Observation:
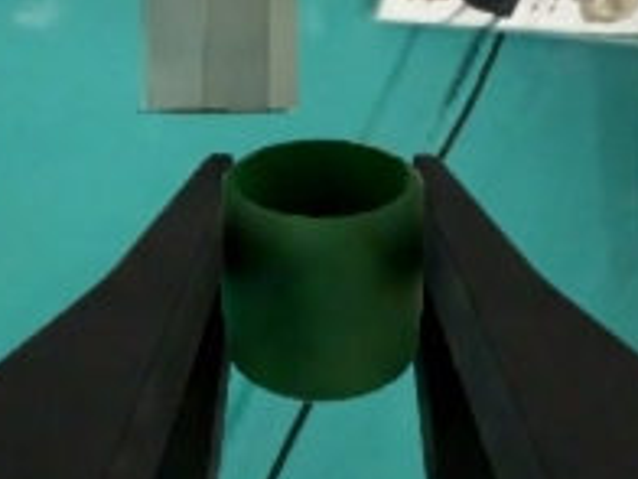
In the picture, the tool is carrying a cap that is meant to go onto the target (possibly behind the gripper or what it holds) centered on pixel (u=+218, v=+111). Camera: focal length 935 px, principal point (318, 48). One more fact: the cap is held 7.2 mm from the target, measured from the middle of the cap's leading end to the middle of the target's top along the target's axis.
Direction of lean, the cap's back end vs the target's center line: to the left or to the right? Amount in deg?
Right, 1 deg
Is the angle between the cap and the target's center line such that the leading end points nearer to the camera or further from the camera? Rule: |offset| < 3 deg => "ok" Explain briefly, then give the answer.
If it were straight, the cap would be seen about 91° from end-on
It's seen about 116° from end-on
Its back end leans 116 - 91 = 25° further from the camera, so its leading end points nearer to the camera
Final answer: Nearer
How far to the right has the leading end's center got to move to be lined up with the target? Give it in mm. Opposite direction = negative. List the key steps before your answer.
Leading end at (322, 175), target at (218, 111)
Gap along the axis ≈ 7.2 mm
Pushed straight on, it lands at (321, 110)
Its miss has a component of 103.3 px to the right
Scale that way ≈ 8.96 px/mm
Offset = 103.3 / 8.96 = 11.5 mm
Final answer: -11.5
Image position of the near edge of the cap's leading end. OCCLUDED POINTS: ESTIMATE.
(329, 225)
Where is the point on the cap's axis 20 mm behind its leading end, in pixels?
(321, 330)
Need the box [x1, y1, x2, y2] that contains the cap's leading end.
[218, 134, 425, 225]
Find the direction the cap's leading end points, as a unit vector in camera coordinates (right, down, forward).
[0.00, -0.95, -0.31]
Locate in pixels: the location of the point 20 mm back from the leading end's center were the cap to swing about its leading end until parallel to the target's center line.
(323, 362)
